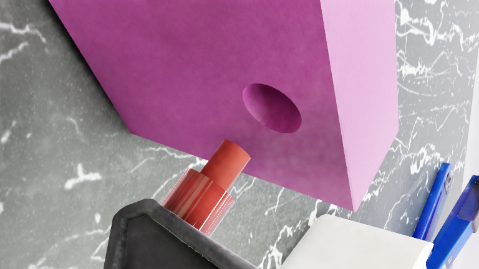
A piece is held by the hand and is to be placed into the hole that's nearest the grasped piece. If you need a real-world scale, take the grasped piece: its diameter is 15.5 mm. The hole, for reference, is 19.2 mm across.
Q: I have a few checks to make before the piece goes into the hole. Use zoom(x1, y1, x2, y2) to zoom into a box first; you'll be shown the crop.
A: zoom(130, 40, 330, 240)
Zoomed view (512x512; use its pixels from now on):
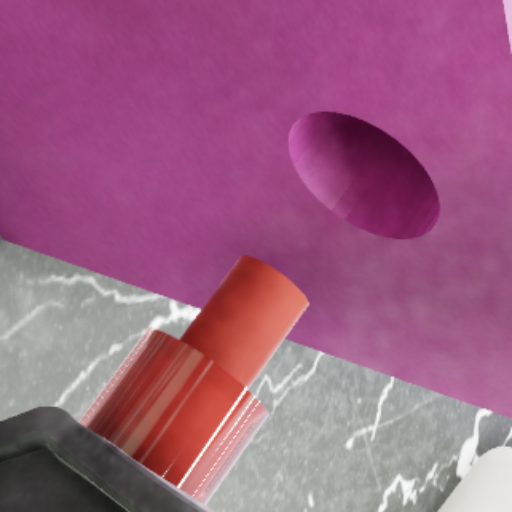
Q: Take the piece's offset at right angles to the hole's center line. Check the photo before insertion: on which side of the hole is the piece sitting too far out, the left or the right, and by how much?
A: The left, 1 mm
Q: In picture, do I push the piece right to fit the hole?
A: Yes
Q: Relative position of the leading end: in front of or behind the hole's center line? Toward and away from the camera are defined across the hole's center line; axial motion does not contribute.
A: Behind
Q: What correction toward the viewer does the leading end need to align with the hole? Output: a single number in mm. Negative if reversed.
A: 3
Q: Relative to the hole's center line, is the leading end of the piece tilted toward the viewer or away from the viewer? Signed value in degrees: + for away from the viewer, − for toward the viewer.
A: -13
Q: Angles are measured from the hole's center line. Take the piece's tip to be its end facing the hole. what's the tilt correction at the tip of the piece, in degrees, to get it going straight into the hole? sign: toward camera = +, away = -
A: -13°
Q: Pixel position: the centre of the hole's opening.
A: (362, 177)
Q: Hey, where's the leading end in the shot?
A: (274, 281)
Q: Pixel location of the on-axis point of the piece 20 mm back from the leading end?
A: (163, 433)
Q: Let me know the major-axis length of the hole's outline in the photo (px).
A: 173 px
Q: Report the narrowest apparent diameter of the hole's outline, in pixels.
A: 95 px
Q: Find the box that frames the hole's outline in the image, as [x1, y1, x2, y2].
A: [288, 112, 439, 239]
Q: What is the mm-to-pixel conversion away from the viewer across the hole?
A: 5.0
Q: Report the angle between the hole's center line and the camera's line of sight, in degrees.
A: 57°
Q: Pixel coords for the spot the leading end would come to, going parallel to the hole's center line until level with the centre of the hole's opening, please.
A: (344, 185)
